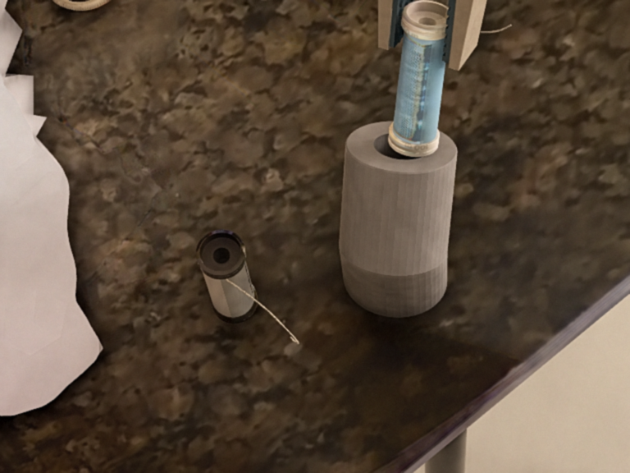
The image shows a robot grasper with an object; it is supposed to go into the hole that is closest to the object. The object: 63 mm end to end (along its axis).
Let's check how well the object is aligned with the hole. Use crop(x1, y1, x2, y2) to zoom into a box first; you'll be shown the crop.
crop(300, 0, 560, 260)
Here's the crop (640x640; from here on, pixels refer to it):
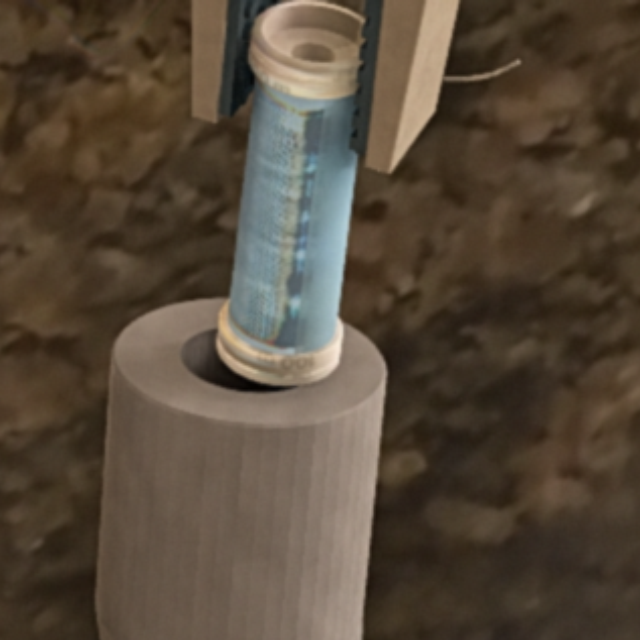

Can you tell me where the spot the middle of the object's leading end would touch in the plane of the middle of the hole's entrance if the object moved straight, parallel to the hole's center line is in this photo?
x=276, y=360

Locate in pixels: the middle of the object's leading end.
x=277, y=351

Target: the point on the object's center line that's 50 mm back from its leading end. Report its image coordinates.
x=308, y=92

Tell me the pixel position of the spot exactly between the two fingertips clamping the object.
x=315, y=96

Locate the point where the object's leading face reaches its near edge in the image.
x=274, y=387

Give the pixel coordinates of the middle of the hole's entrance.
x=249, y=359

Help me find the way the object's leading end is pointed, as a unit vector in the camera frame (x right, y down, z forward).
[-0.07, 0.79, 0.61]

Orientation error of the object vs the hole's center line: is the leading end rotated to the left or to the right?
left

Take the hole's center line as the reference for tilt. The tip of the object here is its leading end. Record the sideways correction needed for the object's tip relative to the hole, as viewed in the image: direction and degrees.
Right, 2°

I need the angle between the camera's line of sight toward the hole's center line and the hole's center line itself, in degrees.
63°

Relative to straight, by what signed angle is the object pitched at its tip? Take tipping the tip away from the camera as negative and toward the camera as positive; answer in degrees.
-8°

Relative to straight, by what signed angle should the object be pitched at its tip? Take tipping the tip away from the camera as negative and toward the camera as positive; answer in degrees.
+8°
